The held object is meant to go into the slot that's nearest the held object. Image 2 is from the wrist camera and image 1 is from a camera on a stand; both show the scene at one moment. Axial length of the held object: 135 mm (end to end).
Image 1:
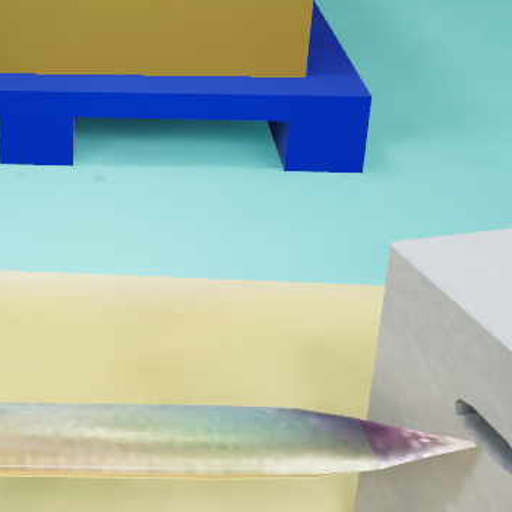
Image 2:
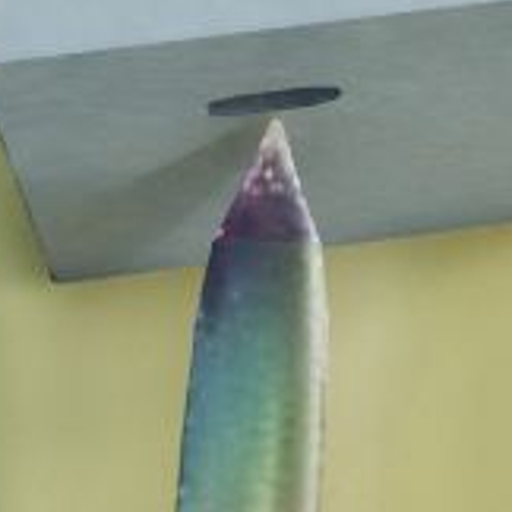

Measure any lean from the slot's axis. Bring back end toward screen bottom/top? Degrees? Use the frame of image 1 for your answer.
Toward screen bottom, 9°
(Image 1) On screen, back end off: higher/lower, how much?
Higher, 9°
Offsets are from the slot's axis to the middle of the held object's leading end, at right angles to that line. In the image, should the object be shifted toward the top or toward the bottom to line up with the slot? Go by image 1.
Toward the top
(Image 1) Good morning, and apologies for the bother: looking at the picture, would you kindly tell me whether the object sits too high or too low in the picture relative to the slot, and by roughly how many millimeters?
Too low, by 0.8 mm
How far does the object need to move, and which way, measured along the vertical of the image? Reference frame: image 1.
0.8 mm toward the top
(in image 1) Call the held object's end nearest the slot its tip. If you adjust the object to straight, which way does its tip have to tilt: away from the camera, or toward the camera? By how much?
Away from the camera, 10 degrees
